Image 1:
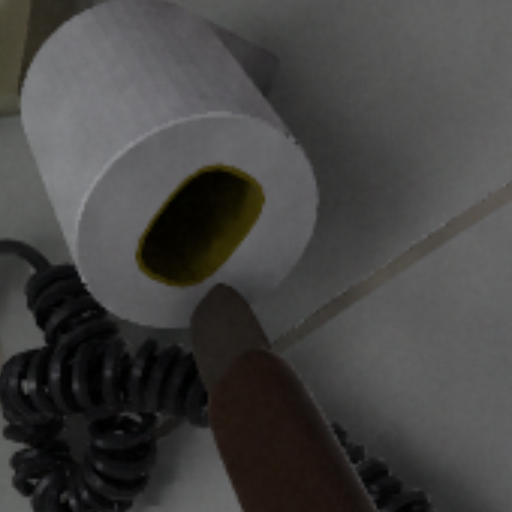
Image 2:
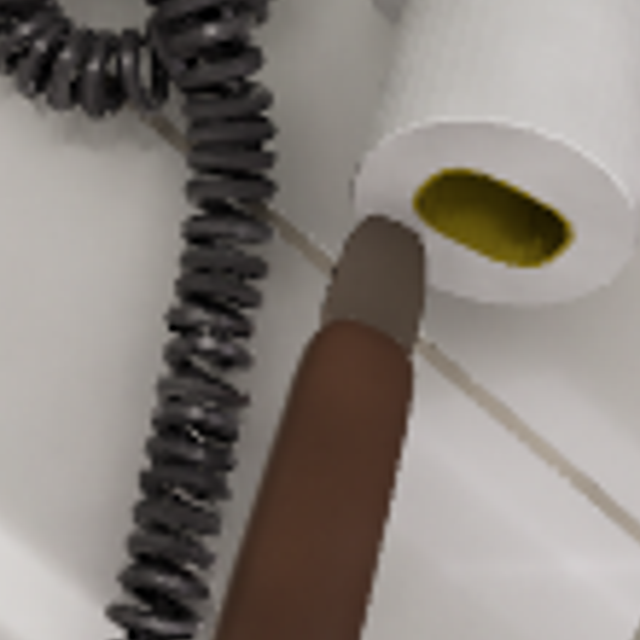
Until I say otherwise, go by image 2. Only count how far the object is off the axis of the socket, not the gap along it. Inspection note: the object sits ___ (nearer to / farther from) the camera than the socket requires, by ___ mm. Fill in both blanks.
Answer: Farther from, 5.0 mm
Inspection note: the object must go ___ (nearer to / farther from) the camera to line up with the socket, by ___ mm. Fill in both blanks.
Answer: Nearer to, 5.0 mm
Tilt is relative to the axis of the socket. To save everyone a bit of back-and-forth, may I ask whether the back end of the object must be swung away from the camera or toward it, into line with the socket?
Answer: Away
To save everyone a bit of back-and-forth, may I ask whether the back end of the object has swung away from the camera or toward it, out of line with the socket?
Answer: Toward
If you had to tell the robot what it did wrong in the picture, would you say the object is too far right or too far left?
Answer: I'd say it's too far left.
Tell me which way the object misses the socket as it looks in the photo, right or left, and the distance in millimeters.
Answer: Left, 14.0 millimeters
